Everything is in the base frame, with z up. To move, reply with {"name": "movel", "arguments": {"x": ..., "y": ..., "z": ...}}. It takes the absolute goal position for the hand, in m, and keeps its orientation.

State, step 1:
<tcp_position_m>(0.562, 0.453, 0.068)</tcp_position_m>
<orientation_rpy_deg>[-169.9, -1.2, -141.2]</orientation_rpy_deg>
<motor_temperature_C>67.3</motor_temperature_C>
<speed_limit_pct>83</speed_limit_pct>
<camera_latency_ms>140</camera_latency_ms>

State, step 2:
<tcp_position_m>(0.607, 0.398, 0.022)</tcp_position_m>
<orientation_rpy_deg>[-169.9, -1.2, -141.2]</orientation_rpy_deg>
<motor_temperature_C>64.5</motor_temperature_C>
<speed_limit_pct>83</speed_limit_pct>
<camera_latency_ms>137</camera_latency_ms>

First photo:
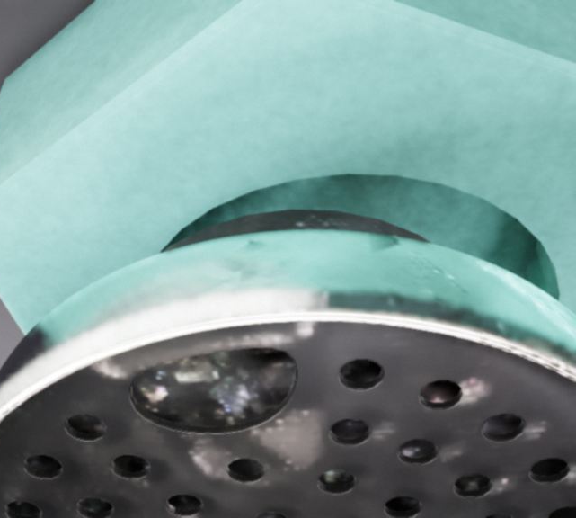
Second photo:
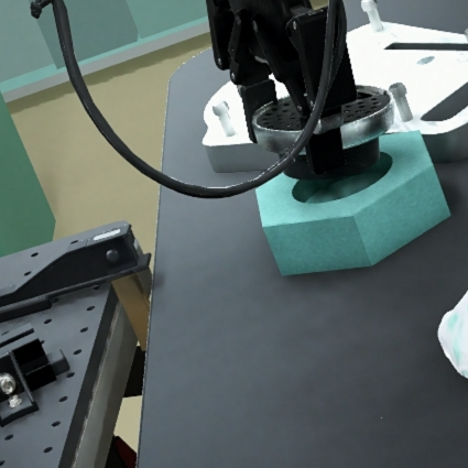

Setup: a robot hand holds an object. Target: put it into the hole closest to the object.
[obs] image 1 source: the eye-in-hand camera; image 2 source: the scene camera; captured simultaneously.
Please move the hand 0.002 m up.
{"name": "movel", "arguments": {"x": 0.607, "y": 0.398, "z": 0.024}}

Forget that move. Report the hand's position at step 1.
(0.562, 0.453, 0.068)
